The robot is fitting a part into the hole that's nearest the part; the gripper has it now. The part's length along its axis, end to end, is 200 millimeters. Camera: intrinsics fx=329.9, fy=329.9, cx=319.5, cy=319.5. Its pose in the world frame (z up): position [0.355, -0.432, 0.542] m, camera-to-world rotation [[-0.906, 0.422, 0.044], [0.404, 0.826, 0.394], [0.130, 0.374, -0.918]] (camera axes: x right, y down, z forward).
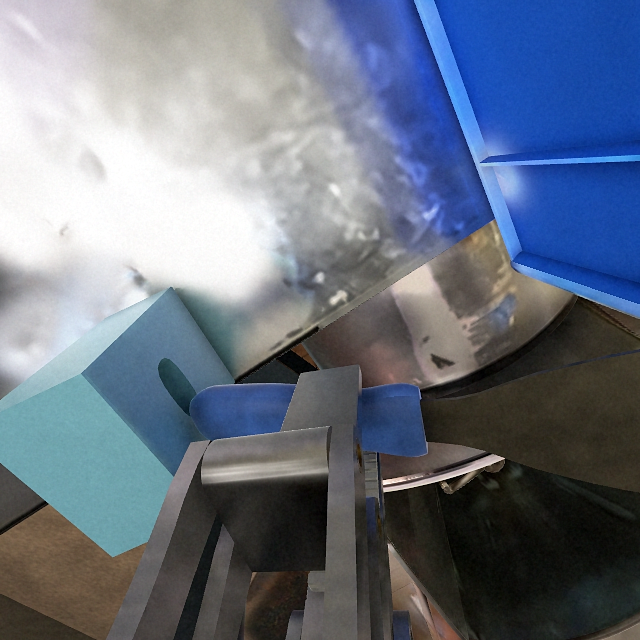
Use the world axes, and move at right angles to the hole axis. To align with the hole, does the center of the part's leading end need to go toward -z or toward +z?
-z

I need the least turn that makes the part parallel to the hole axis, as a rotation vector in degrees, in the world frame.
[0, -26, 9]

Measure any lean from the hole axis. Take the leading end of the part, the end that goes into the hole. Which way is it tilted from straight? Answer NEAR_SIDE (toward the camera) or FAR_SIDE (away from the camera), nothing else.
FAR_SIDE

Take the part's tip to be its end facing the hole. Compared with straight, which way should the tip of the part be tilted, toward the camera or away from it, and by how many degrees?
Toward the camera, 20°

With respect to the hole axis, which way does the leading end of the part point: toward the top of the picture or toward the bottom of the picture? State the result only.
Up

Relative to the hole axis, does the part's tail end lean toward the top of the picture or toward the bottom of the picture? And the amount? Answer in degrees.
Down, 19°

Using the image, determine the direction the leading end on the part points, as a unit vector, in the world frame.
[0.89, -0.15, -0.44]

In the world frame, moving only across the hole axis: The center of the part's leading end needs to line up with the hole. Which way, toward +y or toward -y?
-y
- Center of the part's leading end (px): (197,415)
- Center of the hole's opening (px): (180,388)
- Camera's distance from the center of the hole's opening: 18.2 cm
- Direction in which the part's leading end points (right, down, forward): [-0.92, 0.09, 0.38]
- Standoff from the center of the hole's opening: 4.2 mm
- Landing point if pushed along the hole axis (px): (190,419)
